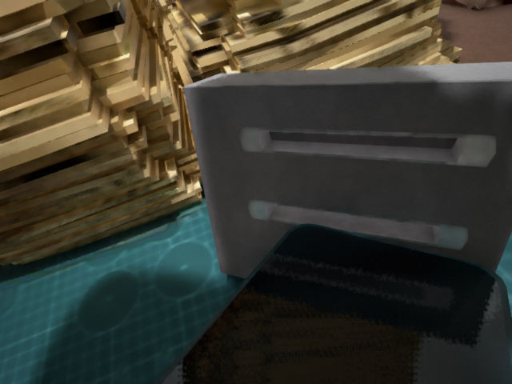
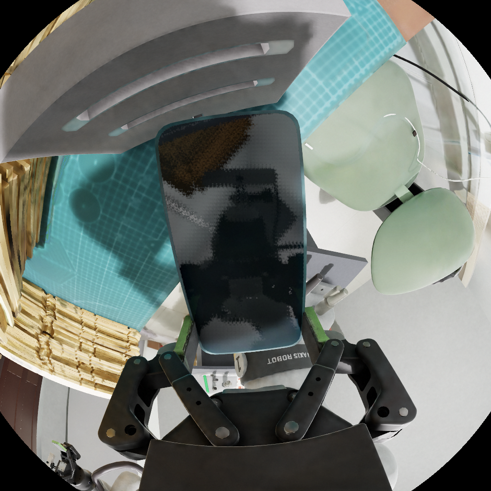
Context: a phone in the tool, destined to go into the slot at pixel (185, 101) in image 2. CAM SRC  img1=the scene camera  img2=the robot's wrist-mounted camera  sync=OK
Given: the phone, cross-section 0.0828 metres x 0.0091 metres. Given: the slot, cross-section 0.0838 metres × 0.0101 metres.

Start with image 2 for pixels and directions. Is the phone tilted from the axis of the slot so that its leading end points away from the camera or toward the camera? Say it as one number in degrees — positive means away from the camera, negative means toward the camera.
3.2
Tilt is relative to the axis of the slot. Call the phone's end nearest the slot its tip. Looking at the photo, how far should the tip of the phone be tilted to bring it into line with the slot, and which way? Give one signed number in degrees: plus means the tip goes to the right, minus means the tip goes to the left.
-9.2°
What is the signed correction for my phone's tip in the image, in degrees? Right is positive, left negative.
-9.2°
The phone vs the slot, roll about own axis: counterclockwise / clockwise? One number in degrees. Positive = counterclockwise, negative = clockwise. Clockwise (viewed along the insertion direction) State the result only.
0.4
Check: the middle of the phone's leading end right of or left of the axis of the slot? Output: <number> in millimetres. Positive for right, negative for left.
18.7
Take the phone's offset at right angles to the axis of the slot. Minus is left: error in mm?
18.7 mm
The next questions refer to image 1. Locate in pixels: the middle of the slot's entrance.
(344, 221)
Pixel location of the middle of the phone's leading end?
(383, 247)
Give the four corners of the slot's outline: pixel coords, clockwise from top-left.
(264, 202), (443, 226), (438, 244), (265, 218)
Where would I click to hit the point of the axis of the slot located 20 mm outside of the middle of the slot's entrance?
(337, 247)
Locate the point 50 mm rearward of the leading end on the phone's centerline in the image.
(351, 335)
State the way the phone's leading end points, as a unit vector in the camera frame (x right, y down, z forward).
[0.52, -0.40, 0.75]
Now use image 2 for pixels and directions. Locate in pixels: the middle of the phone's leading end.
(224, 113)
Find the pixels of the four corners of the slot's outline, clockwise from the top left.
(118, 128), (258, 79), (256, 86), (126, 130)
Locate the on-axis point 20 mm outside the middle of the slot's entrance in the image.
(194, 132)
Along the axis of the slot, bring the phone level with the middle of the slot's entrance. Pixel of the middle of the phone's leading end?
(217, 91)
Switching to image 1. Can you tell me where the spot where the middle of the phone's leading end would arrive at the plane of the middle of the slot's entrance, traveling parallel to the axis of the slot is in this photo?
(384, 227)
